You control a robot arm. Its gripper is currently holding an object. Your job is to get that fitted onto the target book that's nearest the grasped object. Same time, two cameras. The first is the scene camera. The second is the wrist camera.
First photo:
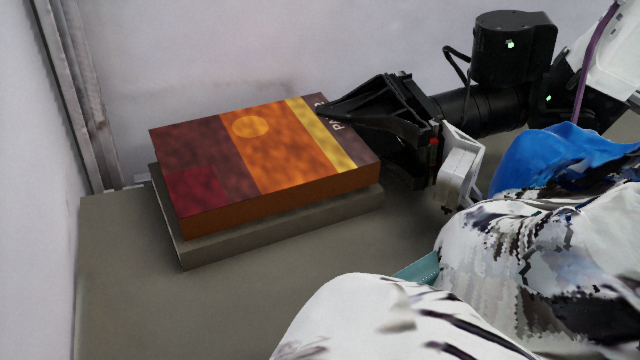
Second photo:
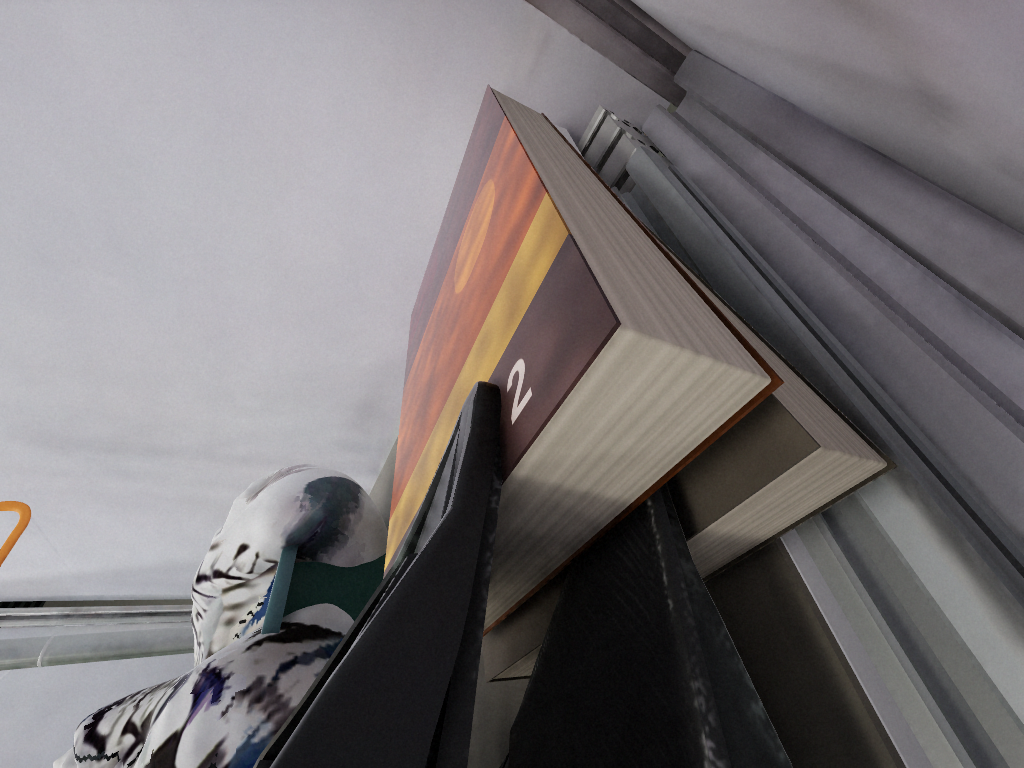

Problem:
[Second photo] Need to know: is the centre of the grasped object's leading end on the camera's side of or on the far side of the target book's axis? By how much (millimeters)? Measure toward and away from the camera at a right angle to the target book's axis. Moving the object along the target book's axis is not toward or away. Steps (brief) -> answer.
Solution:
The second photo: leading end at (509, 336), target book at (516, 352)
The first photo: leading end at (263, 166), target book at (265, 177)
Let g be the gap along the axis, d the offset away from the second photo's camera, and s the offset downward in the second photo
s ≈ -5.6 mm
In the second photo it looks 4.3 mm out along the axis: 0.92 g + 0.4 d + 0.01 s = 4.3
In the first photo it looks 10.2 mm out along the axis: 0.77 g - 0.51 d - 0.38 s = 10.2
Solving: g = 7.0 mm, d = -5.2 mm
Answer: Camera's side, 5.2 mm
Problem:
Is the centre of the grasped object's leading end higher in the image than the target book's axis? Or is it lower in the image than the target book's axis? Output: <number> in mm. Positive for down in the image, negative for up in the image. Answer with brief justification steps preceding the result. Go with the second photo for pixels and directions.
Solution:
Leading end at (509, 336), target book at (516, 352)
Gap along the axis ≈ 7.0 mm
Pushed straight on, it lands at (524, 340)
Its miss has a component of 13.5 px up in the image
Scale that way ≈ 2.42 px/mm
Offset = 13.5 / 2.42 = 5.6 mm
Answer: -5.6
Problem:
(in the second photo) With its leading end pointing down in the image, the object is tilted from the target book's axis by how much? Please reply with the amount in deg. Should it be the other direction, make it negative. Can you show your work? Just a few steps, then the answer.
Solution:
Leading end at (509, 336)
20 mm back along its center line: (462, 322)
If it were straight, that would be at (463, 323)
The difference has a component of 0.3 px up in the image
At about 2.63 px/mm, that's 0.3 / 2.63 = 0.1 mm
Its tail end leans asin(0.1 / 20) = 0° that way
Answer: 0
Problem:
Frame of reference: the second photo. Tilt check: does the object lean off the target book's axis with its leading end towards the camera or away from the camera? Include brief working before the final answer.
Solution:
If it were straight, the object would be seen about 68° from end-on
It's seen about 71° from end-on
Its tail end leans 71 - 68 = 3° away from the camera, so its leading end points towards the camera
Answer: Towards
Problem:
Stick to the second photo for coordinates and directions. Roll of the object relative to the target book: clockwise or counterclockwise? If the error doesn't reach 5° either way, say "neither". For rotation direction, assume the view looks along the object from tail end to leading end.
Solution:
neither
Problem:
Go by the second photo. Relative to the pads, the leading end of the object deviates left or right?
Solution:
Right
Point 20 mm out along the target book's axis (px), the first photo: (264, 161)
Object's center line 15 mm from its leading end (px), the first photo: (262, 155)
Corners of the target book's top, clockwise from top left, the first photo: (146, 163), (325, 123), (386, 190), (179, 254)
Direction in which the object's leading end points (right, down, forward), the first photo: [-0.04, 0.75, 0.66]
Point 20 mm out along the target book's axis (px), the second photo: (472, 340)
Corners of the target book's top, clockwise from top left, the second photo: (536, 135), (821, 446), (485, 686), (450, 332)
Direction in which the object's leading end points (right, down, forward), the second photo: [0.90, 0.22, 0.37]
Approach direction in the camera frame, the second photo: [0.89, 0.21, 0.41]
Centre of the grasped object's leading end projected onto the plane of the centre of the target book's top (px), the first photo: (263, 172)
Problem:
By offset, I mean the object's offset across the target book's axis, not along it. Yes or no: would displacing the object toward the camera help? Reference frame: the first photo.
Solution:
Yes
